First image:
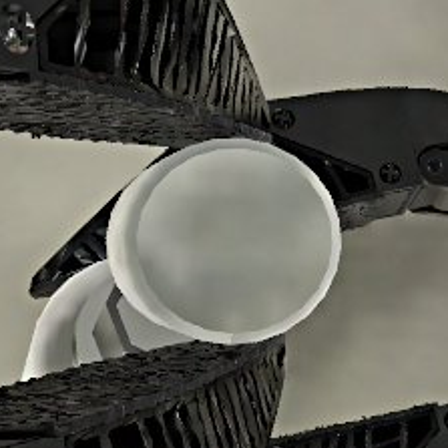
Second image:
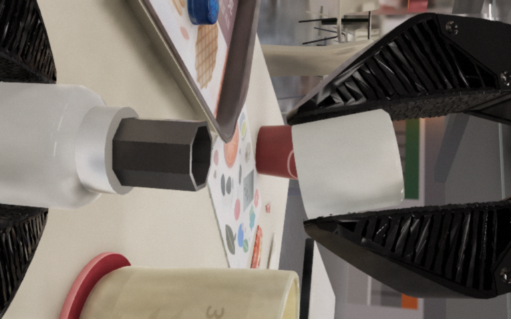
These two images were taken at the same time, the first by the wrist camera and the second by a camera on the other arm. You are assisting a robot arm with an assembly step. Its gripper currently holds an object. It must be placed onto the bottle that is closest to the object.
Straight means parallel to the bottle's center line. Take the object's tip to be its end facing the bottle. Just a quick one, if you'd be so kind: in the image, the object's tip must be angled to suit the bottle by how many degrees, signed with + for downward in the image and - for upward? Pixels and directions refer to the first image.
+14°

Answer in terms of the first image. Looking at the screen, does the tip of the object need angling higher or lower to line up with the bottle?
Lower

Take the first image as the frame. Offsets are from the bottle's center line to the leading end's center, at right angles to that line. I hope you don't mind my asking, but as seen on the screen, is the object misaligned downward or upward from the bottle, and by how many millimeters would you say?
Upward, 3 mm
